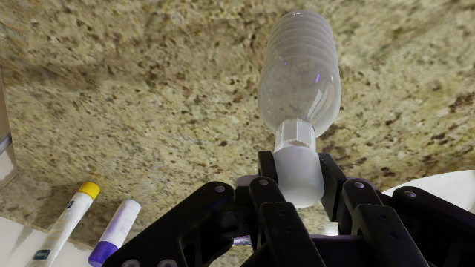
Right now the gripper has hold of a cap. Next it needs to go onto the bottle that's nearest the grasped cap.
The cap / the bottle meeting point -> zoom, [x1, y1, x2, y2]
[230, 120, 330, 220]
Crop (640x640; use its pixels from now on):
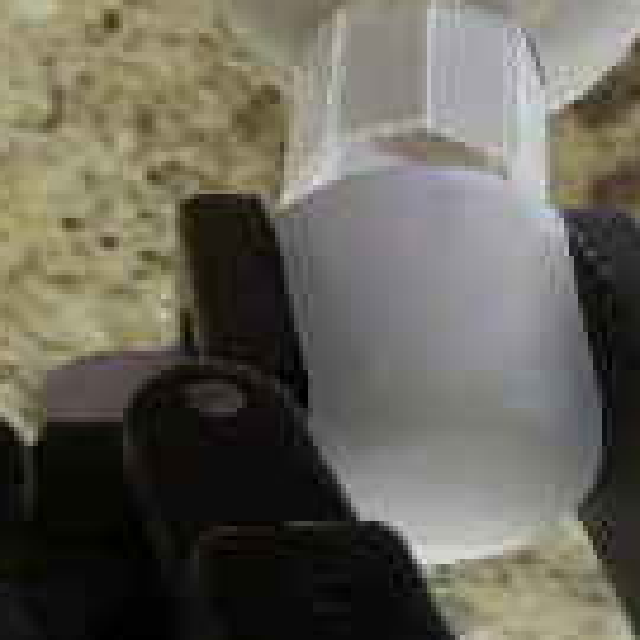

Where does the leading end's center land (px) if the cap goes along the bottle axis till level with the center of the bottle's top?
(408,229)

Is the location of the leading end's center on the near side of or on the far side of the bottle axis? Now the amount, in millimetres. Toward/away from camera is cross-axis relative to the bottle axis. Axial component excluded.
1.9 mm to the far side

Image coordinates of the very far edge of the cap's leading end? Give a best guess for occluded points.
(397,363)

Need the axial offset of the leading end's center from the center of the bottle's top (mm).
4.8

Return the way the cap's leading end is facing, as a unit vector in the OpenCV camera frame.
[0.01, -0.73, 0.69]

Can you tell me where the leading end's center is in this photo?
(405,268)

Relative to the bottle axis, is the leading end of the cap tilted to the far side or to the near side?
Near side

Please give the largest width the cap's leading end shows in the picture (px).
330

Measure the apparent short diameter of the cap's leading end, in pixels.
199

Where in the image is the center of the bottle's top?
(412,214)

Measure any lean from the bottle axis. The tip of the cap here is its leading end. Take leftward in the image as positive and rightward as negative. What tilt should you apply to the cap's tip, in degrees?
-9°

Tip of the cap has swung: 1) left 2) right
1

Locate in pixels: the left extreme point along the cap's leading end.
(241,276)

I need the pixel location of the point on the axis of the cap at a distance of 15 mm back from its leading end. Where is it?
(426,412)
